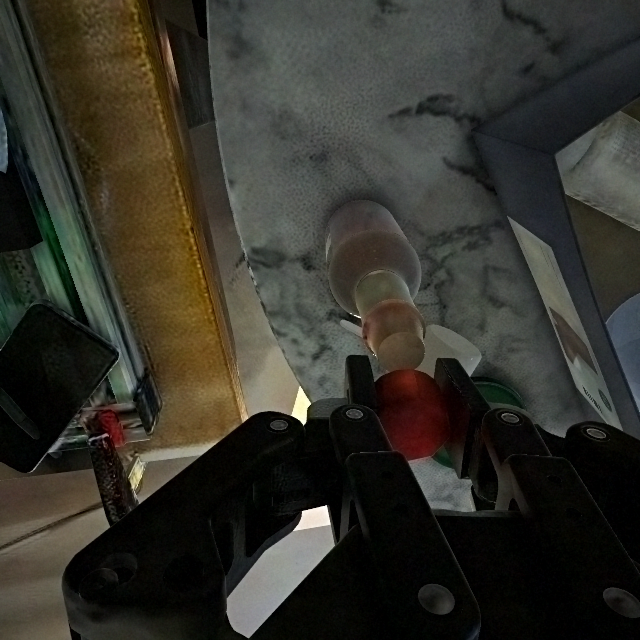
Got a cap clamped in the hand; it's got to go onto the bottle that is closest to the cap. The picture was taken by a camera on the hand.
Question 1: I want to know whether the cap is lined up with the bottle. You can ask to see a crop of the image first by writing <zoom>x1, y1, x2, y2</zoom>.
<zoom>270, 300, 470, 500</zoom>
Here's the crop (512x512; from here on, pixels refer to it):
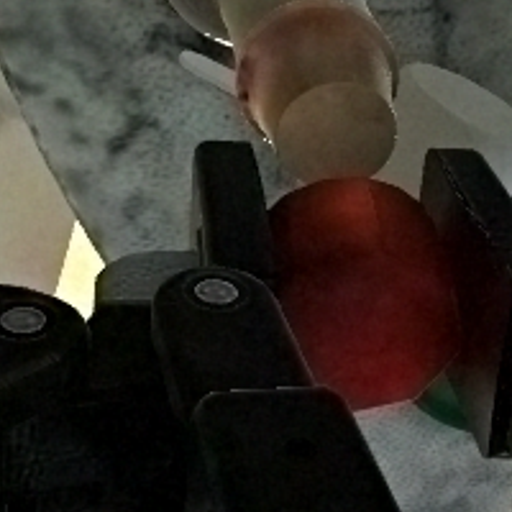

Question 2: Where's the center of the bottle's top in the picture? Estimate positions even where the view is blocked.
[336, 137]

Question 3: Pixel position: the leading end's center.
[341, 256]

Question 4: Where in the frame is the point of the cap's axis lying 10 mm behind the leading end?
[353, 311]

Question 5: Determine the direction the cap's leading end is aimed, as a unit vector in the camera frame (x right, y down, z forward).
[0.00, -0.51, 0.86]

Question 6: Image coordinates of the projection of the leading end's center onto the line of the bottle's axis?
[377, 259]

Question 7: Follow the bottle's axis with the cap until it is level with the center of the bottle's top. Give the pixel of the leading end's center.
[305, 134]

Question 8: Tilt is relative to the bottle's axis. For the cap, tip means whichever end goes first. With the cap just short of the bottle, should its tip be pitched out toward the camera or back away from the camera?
Back away from the camera

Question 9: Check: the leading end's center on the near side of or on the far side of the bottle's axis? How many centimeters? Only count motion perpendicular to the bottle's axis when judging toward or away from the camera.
near side, 0.20 cm

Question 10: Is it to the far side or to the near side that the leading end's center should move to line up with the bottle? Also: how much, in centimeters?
far side, 0.20 cm
